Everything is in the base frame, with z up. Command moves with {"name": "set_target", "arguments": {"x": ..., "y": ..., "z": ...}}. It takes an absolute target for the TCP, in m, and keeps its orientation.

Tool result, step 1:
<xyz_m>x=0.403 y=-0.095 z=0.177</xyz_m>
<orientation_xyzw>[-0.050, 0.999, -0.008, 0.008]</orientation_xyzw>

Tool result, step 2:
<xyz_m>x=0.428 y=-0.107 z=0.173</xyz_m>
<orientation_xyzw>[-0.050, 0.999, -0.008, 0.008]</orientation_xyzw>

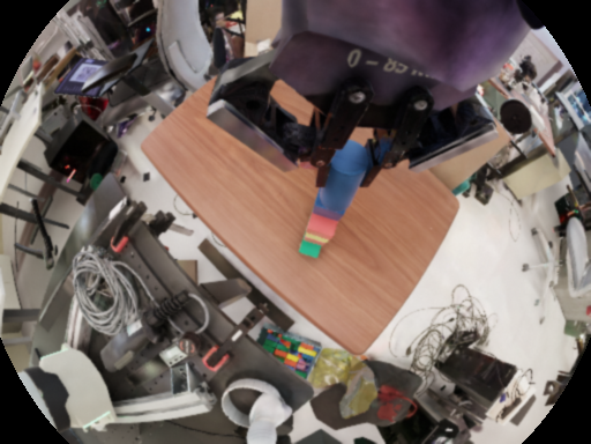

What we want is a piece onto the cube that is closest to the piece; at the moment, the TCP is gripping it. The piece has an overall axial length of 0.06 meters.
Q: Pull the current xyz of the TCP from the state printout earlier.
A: x=0.428 y=-0.107 z=0.173
